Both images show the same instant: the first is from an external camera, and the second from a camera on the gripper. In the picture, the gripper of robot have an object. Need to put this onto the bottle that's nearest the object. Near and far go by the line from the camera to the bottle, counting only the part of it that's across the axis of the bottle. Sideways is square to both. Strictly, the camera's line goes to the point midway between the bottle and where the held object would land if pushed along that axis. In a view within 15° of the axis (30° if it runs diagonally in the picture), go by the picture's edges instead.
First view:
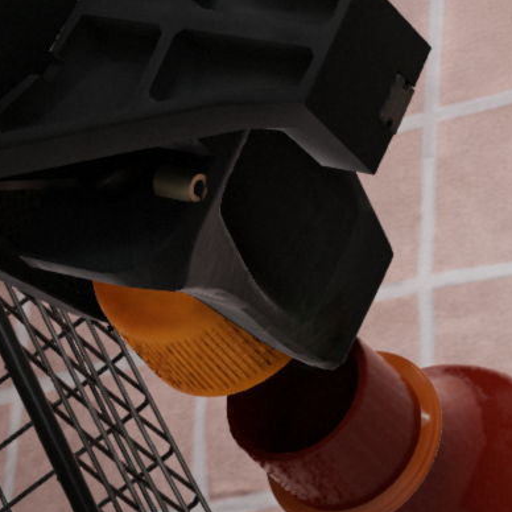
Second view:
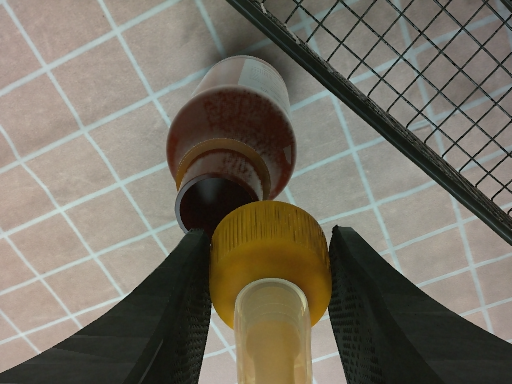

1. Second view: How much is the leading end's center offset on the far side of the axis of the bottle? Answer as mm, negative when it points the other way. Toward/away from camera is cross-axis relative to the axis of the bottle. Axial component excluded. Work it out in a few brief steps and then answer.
The second view: leading end at [268, 250], bottle at [217, 212]
The first view: leading end at [235, 303], bottle at [295, 388]
Let g be the gap along the axis, d the offset away from the second view's camera, and s the offset to the right in the second view
s ≈ 15.1 mm
In the second view it looks 7.4 mm out along the axis: 0.49 g + 0.86 d - 0.11 s = 7.4
In the first view it looks -3.7 mm across the axis (down is positive): -0.96 d + 0.28 s = -3.7
Solving: g = 4.0 mm, d = 8.3 mm
So: 8.3
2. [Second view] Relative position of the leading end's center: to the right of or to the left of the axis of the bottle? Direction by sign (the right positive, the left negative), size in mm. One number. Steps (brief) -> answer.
Leading end at [268, 250], bottle at [217, 212]
Gap along the axis ≈ 3.9 mm
Pushed straight on, it lands at [268, 242]
Its miss has a component of 53.1 px to the right
Scale that way ≈ 3.53 px/mm
Offset = 53.1 / 3.53 = 15.0 mm
So: 15.0
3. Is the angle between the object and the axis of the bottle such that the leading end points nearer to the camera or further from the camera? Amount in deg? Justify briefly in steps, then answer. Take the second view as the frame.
If it were straight, the object would be seen about 34° from end-on
It's seen about 35° from end-on
Its back end leans 35 - 34 = 1° further from the camera, so its leading end points nearer to the camera
So: nearer, 1°
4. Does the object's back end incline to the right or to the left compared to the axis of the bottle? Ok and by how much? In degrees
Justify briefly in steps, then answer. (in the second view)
Leading end at [268, 250]
30 mm back along its center line: [271, 331]
If it were straight, that would be at [269, 328]
The difference has a component of 1.9 px to the right
At about 4.63 px/mm, that's 1.9 / 4.63 = 0.4 mm
Its back end leans asin(0.4 / 30) = 1° that way, so its leading end points to the left
So: right, 1°
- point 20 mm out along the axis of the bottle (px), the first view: [231, 332]
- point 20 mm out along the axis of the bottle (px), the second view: [209, 253]
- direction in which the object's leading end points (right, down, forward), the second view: [0.01, -0.46, 0.89]
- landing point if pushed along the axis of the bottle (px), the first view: [247, 314]
